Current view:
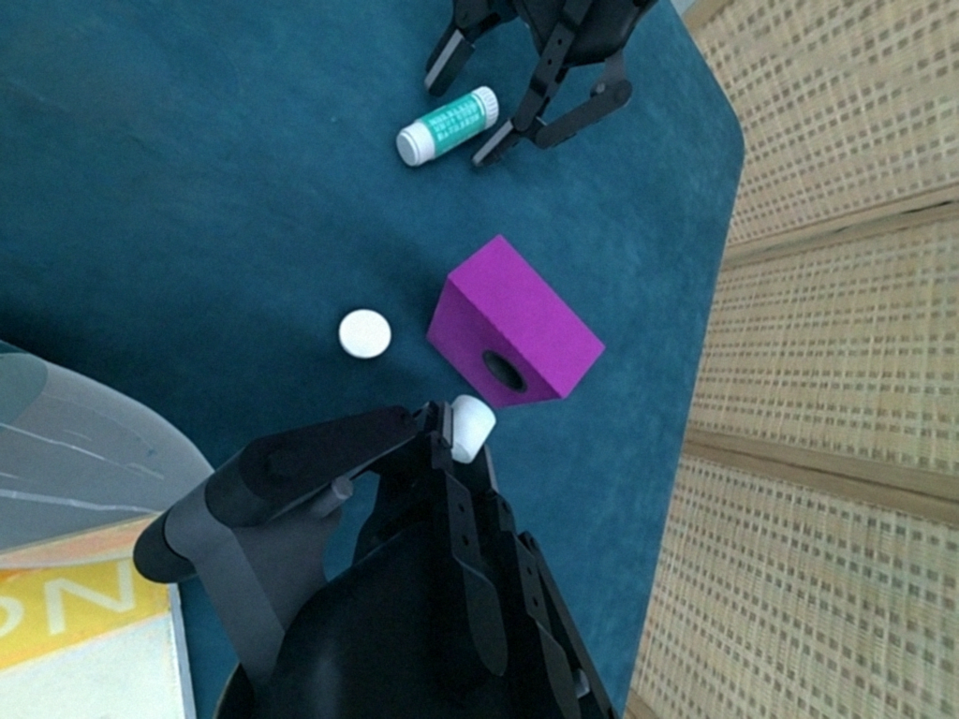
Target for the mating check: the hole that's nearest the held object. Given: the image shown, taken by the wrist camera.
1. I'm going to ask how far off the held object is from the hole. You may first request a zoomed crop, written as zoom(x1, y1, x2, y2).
zoom(410, 310, 570, 470)
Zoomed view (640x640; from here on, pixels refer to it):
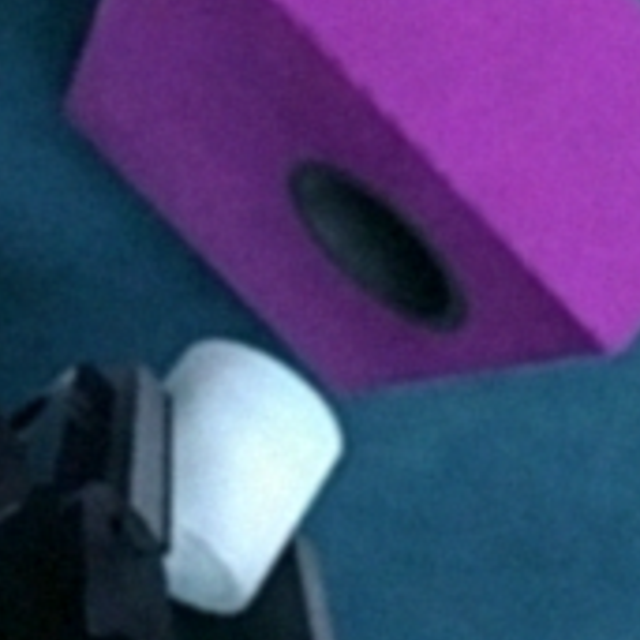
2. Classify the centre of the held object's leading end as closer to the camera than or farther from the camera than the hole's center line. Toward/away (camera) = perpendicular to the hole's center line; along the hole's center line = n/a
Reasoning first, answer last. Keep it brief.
Leading end at [260, 404], hole at [373, 248]
Gap along the axis ≈ 23.7 mm
Pushed straight in, it lands at [369, 286]
Its miss has a component of 30.7 px farther from the camera
Scale that way ≈ 2.56 px/mm
Offset = 30.7 / 2.56 = 12.0 mm
Answer: farther
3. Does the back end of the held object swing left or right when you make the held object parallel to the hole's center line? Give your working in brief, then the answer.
Leading end at [260, 404]
20 mm back along its center line: [181, 520]
If it were straight, that would be at [159, 513]
The difference has a component of 19.5 px right
At about 7.73 px/mm, that's 19.5 / 7.73 = 2.5 mm
Its back end leans asin(2.5 / 20) = 7° that way, so its leading end points left
Answer: left
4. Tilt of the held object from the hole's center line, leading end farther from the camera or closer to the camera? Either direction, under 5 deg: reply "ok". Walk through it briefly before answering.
If it were straight, the held object would be seen about 78° from end-on
It's seen about 63° from end-on
Its back end leans 78 - 63 = 15° closer to the camera, so its leading end points farther from the camera
Answer: farther
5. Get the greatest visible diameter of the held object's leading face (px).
182
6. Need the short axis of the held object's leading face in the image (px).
83
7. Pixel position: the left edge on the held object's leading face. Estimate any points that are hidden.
[188, 349]
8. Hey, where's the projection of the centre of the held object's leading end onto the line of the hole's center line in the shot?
[257, 372]
